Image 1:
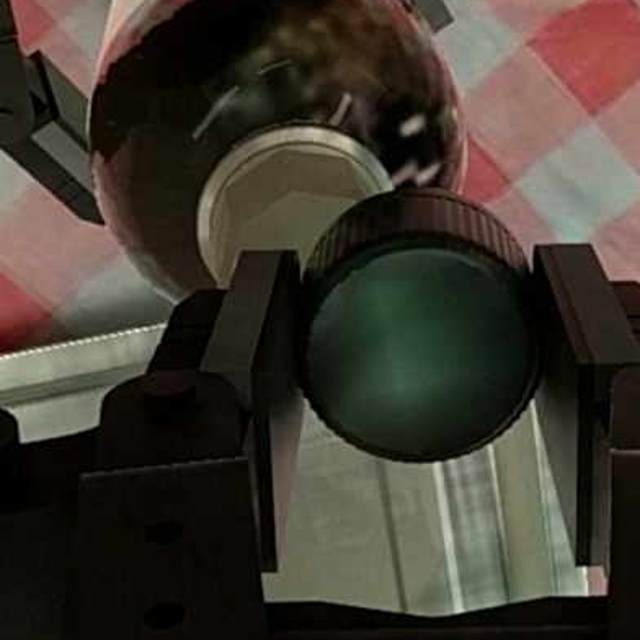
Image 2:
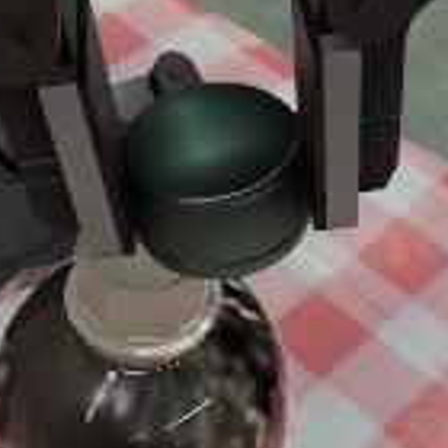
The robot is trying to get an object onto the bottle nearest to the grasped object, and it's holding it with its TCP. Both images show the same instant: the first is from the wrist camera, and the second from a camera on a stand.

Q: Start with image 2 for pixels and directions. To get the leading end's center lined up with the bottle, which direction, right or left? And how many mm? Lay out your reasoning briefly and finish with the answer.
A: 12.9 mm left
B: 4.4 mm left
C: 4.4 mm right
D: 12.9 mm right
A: Leading end at x=223, y=213, bottle at x=145, y=239
Gap along the axis ≈ 8.3 mm
Pushed straight on, it lands at x=219, y=245
Its miss has a component of 74.6 px right
Scale that way ≈ 5.77 px/mm
Offset = 74.6 / 5.77 = 12.9 mm
So: A

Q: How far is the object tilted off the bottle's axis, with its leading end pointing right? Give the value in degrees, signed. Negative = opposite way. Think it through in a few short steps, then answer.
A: Leading end at x=223, y=213
10 mm back along its center line: x=216, y=171
If it were straight, that would be at x=227, y=172
The difference has a component of 10.3 px left
At about 6.21 px/mm, that's 10.3 / 6.21 = 1.7 mm
Its tail end leans asin(1.7 / 10) = 10° that way, so its leading end points right
So: 10

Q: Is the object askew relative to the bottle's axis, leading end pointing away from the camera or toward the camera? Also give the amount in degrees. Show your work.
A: Leading end at x=223, y=213
10 mm back along its center line: x=216, y=171
If it were straight, that would be at x=227, y=172
The difference has a component of 1.3 px away from the camera
At about 4.47 px/mm, that's 1.3 / 4.47 = 0.3 mm
Its tail end leans asin(0.3 / 10) = 2° that way, so its leading end points toward the camera
So: 2° toward
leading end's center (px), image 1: x=417, y=297
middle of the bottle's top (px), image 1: x=310, y=266
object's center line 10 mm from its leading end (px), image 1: x=418, y=329
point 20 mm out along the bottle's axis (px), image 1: x=327, y=335
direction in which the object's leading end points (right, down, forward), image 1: [0.00, -0.27, 0.96]
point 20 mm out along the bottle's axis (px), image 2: x=146, y=158
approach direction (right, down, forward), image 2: [-0.13, 0.62, 0.77]
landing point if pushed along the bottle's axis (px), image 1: x=406, y=270
